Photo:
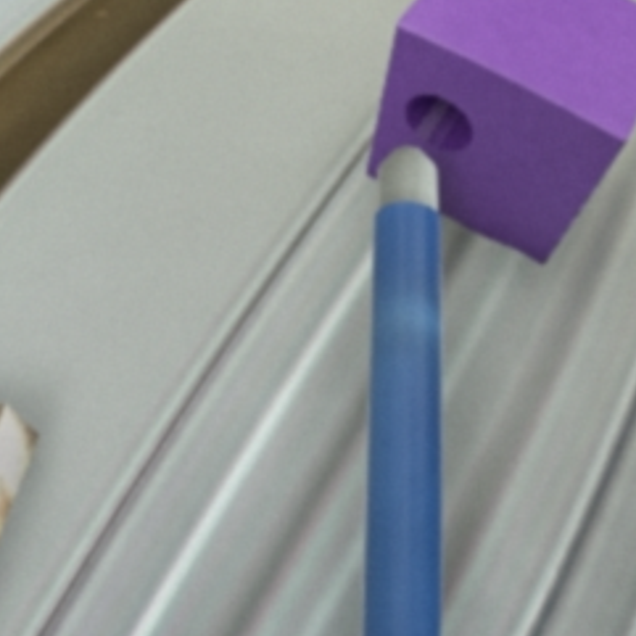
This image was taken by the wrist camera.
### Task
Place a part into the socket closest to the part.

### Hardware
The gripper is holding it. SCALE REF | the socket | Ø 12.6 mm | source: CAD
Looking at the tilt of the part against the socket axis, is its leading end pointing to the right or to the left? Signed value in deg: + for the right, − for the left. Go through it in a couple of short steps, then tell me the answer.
Leading end at [407, 155]
50 mm back along its center line: [404, 469]
If it were straight, that would be at [235, 420]
The difference has a component of 168.1 px to the right
At about 7.64 px/mm, that's 168.1 / 7.64 = 22.0 mm
Its tail end leans asin(22.0 / 50) = 26° that way, so its leading end points to the left
Final answer: -26
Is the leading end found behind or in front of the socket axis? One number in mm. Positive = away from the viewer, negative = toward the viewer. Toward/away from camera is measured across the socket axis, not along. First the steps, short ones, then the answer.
Leading end at [407, 155], socket at [438, 123]
Gap along the axis ≈ 12.5 mm
Pushed straight in, it lands at [441, 106]
Its miss has a component of 15.6 px toward the viewer
Scale that way ≈ 3.77 px/mm
Offset = 15.6 / 3.77 = 4.1 mm
Final answer: -4.1
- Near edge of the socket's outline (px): [452, 103]
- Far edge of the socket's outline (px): [425, 142]
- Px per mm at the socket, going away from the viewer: 3.7
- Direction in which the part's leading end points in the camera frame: [0.03, -0.95, 0.33]
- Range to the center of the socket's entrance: 13.3 cm
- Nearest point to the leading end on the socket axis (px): [405, 172]
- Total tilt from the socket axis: 27 deg
